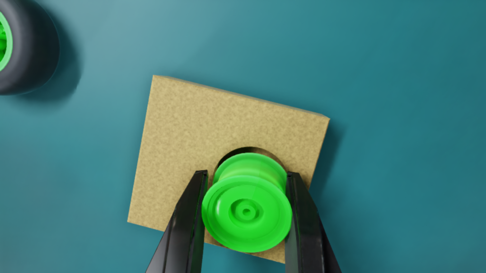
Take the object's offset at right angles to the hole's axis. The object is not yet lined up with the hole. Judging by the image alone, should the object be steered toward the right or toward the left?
Toward the left
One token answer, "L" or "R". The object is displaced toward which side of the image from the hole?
R
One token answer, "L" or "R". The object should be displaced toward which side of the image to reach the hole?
L
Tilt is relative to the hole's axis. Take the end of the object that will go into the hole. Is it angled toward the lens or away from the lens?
Toward the lens
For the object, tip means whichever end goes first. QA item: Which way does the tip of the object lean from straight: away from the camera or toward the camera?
The tip leans 11° toward the camera.
